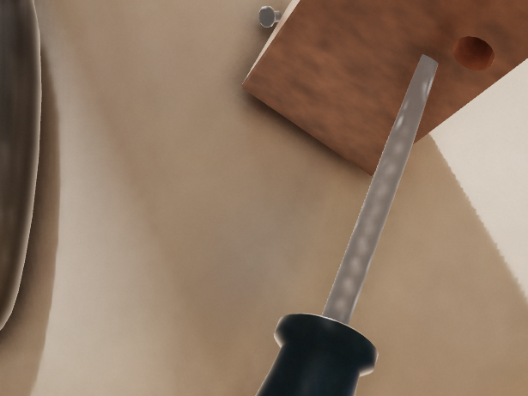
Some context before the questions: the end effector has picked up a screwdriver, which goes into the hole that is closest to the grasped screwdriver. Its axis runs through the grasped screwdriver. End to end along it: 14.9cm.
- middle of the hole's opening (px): (473, 53)
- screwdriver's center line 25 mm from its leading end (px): (396, 152)
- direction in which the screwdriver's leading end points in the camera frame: [0.31, -0.87, 0.39]
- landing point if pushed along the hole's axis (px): (433, 51)
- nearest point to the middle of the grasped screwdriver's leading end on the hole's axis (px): (470, 61)
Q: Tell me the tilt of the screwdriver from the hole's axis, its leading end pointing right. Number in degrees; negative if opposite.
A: -3
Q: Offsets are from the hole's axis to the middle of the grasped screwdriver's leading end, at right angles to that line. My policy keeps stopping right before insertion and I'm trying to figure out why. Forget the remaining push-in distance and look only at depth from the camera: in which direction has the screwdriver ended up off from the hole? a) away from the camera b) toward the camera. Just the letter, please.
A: a
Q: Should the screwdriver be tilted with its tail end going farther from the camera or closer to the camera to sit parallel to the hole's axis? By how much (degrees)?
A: 1 degree closer
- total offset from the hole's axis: 8.7 mm
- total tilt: 3 degrees
